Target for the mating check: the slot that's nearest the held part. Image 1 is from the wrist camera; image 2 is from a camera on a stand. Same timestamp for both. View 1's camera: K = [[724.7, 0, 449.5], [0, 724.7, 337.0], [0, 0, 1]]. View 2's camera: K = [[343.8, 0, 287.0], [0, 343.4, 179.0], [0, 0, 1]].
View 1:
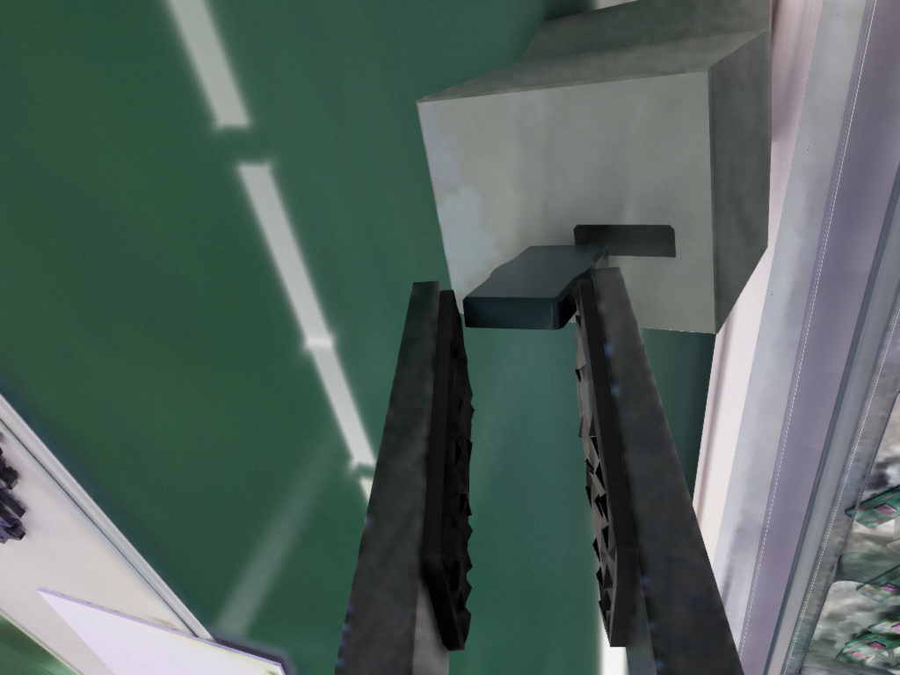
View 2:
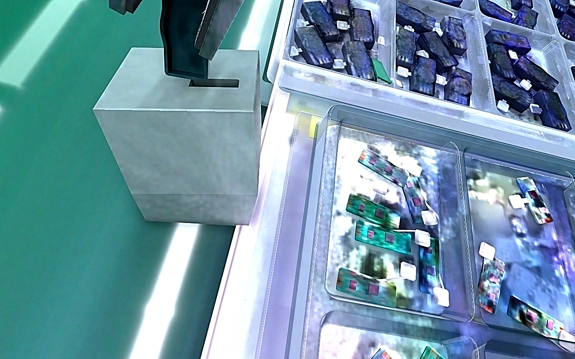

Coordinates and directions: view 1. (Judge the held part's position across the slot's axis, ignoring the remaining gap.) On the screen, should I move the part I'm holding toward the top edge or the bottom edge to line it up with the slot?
top

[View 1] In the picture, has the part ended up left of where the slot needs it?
Yes

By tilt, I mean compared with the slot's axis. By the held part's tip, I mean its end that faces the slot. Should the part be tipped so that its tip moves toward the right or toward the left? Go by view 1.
Its tip should move toward the right.

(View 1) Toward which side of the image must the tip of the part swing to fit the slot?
Right

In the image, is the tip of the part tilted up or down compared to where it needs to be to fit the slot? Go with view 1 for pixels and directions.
down
